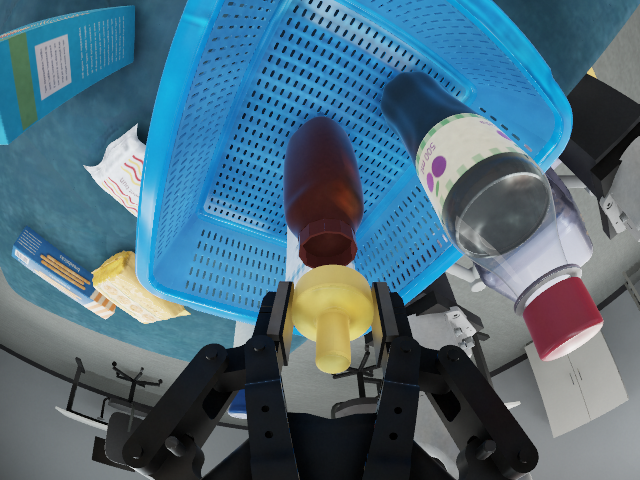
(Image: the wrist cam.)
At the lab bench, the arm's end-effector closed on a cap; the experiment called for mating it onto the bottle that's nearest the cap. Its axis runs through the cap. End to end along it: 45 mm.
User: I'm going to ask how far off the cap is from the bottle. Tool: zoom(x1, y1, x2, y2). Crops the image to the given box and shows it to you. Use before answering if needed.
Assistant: zoom(210, 180, 440, 410)
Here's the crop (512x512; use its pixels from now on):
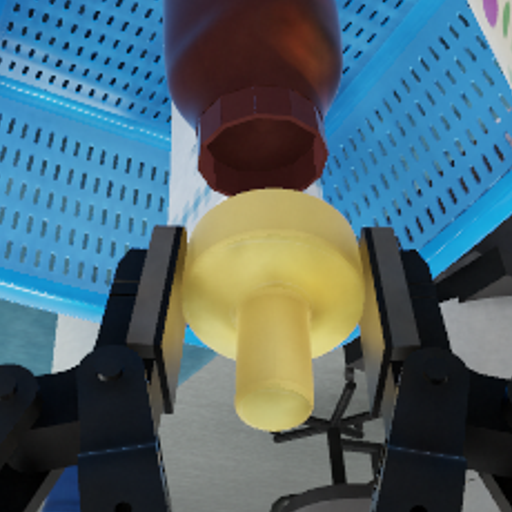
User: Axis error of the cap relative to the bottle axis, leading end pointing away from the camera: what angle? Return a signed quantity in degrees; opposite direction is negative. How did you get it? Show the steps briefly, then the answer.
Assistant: If it were straight, the cap would be seen about 56° from end-on
It's seen about 40° from end-on
Its rear end leans 56 - 40 = 16° closer to the camera, so its leading end points farther from the camera
Final answer: 16
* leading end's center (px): (272, 259)
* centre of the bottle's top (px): (263, 161)
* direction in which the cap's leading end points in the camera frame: [0.02, -0.49, 0.87]
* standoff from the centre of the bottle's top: 29.6 mm
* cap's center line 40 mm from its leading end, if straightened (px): (287, 419)
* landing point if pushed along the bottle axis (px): (263, 165)
